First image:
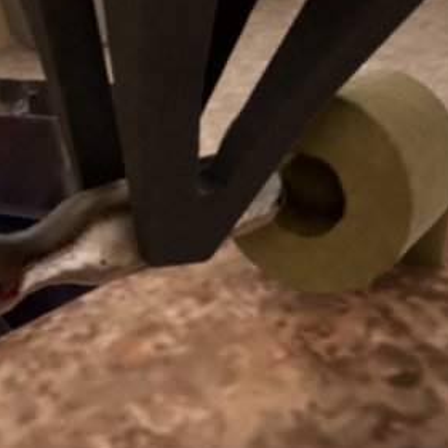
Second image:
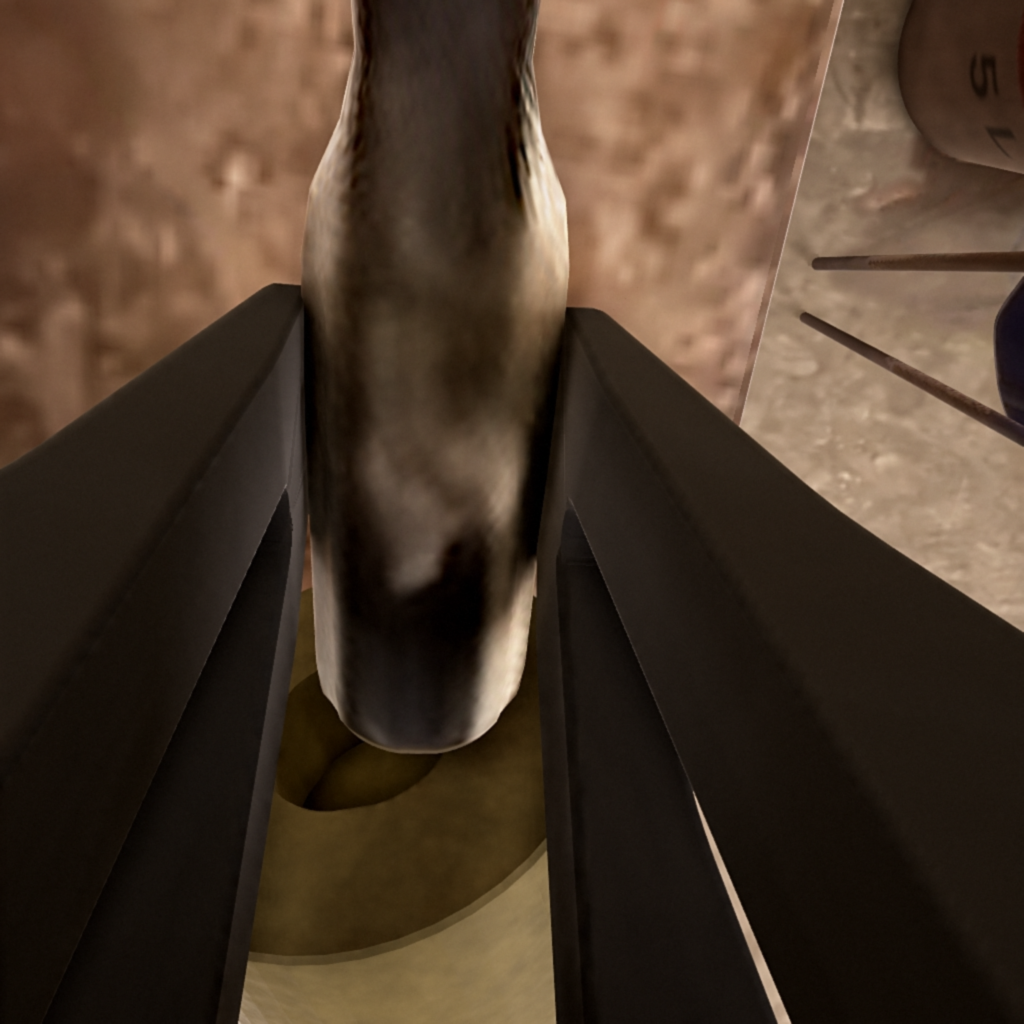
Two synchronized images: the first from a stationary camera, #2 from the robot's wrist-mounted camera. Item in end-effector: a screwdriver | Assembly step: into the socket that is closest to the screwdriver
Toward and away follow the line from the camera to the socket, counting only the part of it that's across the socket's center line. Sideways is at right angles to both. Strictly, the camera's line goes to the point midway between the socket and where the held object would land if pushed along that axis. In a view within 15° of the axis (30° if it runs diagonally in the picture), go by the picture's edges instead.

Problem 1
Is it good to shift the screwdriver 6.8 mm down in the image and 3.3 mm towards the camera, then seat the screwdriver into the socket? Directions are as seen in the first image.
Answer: Not yet. Swing the screwdriver's rear end 8° down in the image and 12° towards the camera, pivoting on its leading end. Then make that move, and push it straight in.
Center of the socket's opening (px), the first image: [301, 196]
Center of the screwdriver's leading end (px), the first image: [263, 182]
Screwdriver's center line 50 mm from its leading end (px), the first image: [59, 251]
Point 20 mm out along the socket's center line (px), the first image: [252, 226]
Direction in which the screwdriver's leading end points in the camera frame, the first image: [0.82, -0.29, 0.49]
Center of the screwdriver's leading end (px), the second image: [420, 701]
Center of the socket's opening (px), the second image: [360, 724]
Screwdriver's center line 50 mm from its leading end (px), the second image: [434, 124]
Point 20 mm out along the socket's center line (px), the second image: [297, 569]
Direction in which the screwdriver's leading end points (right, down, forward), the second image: [-0.07, 0.82, 0.56]
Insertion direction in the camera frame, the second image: [0.17, 0.78, 0.60]
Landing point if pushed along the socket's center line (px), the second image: [431, 735]
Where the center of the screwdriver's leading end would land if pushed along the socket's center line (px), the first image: [274, 176]

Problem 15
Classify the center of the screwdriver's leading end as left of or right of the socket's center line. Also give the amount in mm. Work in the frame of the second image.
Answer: Right, 5.9 mm
